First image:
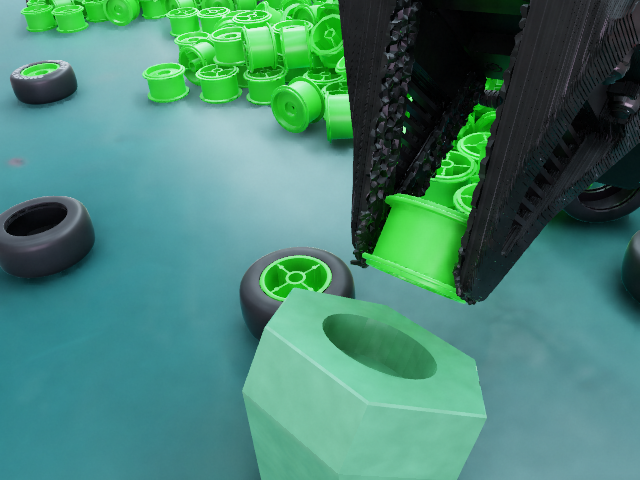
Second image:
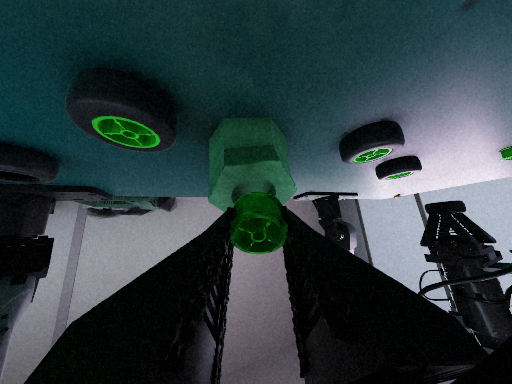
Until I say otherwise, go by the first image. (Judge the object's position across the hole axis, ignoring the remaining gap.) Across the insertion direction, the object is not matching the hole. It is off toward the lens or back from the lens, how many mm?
Back from the lens, 4.4 mm.
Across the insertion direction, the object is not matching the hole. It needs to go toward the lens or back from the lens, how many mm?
Toward the lens, 4.4 mm.
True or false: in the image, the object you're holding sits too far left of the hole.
False
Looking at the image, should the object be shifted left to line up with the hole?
Yes
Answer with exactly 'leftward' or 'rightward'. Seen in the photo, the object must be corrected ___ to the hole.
leftward
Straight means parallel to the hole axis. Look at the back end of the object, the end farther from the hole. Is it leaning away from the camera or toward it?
Away
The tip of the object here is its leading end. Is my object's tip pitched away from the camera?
No.
